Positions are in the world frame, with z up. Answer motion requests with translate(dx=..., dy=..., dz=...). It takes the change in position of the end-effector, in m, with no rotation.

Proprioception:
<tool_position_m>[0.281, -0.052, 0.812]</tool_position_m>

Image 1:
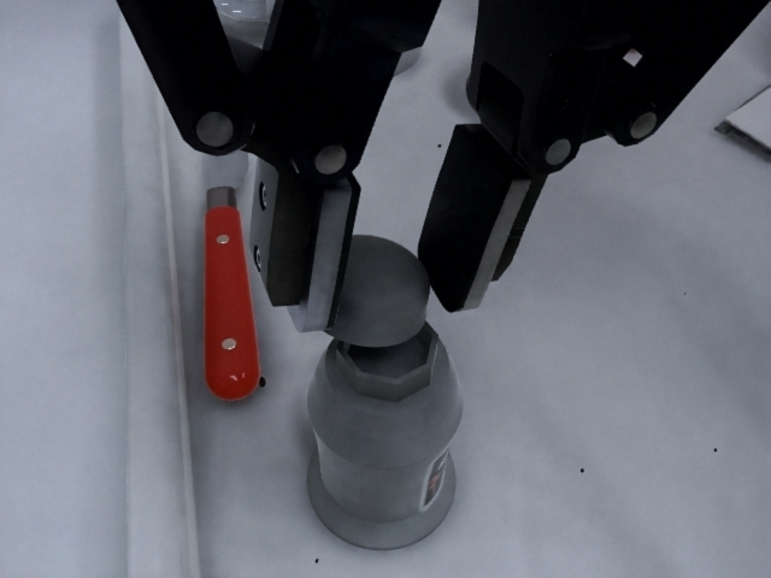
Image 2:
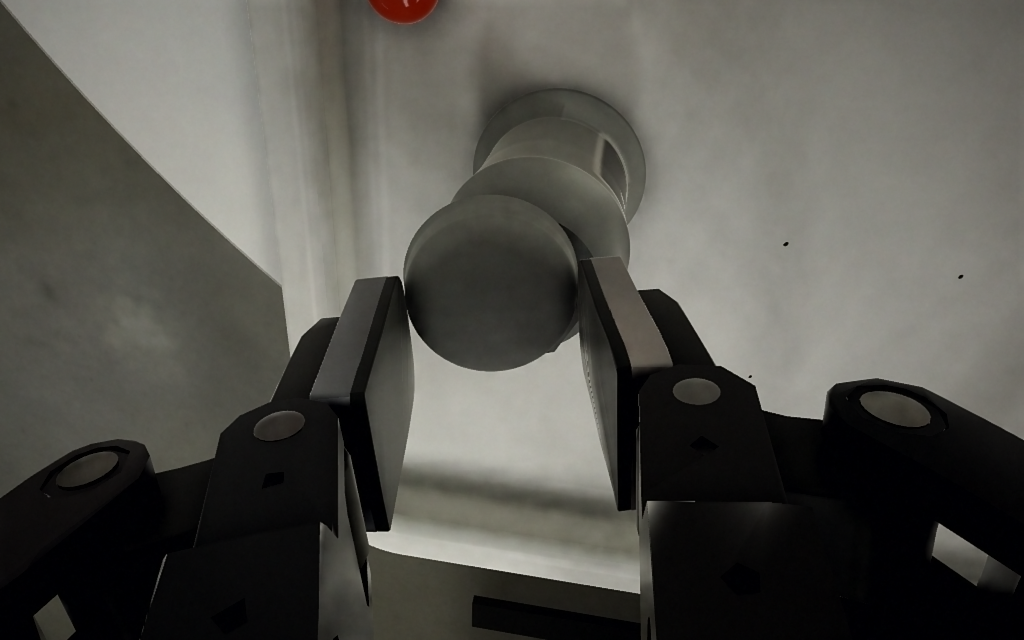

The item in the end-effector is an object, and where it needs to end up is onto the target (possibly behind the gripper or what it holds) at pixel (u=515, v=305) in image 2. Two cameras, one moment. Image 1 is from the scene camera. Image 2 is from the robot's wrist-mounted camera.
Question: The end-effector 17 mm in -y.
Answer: translate(dx=0.000, dy=-0.017, dz=0.000)
